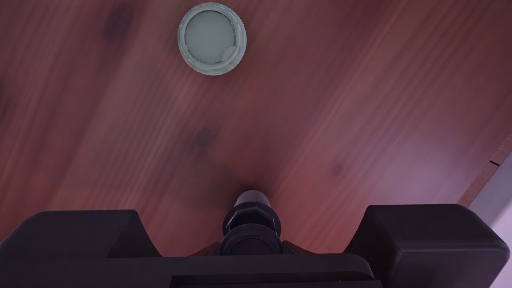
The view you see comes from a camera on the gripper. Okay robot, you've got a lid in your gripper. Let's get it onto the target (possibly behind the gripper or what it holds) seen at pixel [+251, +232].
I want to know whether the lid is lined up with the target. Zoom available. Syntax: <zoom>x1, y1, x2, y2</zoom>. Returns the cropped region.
<zoom>180, 158, 310, 288</zoom>
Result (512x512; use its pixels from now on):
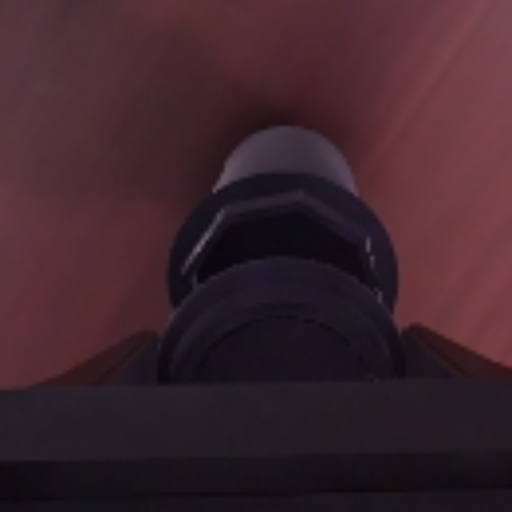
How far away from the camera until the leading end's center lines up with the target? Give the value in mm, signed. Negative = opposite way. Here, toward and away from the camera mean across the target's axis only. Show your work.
Leading end at (281, 373), target at (283, 294)
Gap along the axis ≈ 9.3 mm
Pushed straight on, it lands at (282, 337)
Its miss has a component of 43.1 px further from the camera
Scale that way ≈ 6.06 px/mm
Offset = 43.1 / 6.06 = 7.1 mm
So: -7.1
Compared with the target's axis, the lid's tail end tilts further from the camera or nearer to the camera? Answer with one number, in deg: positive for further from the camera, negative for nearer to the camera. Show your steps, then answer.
If it were straight, the lid would be seen about 33° from end-on
It's seen about 33° from end-on
Its tail end leans 33 - 33 = 0°
So: 0
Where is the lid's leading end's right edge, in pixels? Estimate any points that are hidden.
(407, 376)
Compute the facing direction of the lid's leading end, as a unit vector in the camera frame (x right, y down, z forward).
[-0.03, -0.19, 0.98]
